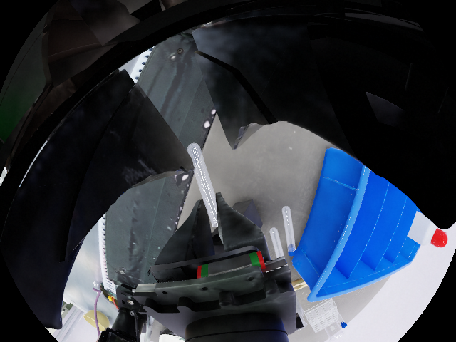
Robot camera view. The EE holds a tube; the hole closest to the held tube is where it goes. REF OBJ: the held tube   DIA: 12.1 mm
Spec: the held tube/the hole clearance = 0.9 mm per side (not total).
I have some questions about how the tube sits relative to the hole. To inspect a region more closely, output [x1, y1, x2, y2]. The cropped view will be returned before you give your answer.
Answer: [160, 170, 260, 270]
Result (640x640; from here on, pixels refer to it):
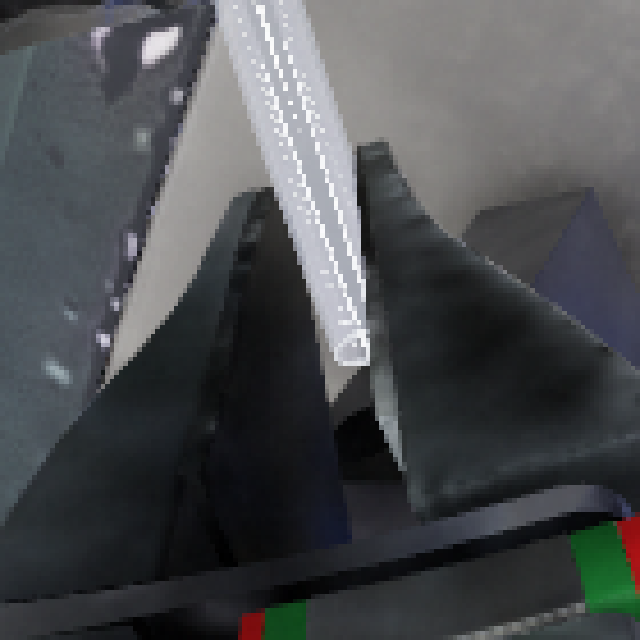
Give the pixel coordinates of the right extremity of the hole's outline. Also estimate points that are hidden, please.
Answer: (411, 407)
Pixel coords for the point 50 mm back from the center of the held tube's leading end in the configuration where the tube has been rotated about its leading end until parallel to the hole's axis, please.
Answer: (214, 33)
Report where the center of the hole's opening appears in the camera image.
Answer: (369, 430)
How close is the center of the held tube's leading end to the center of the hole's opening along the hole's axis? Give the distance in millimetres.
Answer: 11.0 mm
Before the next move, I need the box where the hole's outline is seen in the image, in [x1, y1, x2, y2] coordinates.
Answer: [326, 400, 413, 461]
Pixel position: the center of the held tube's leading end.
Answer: (374, 344)
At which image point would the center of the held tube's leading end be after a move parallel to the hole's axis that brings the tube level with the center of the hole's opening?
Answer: (406, 403)
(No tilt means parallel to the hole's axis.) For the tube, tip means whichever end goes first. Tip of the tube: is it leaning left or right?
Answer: Left.
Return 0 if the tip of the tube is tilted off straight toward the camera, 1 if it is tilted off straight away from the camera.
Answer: 0
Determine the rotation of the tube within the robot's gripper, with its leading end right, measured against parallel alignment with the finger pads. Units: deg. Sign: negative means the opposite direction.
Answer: 0
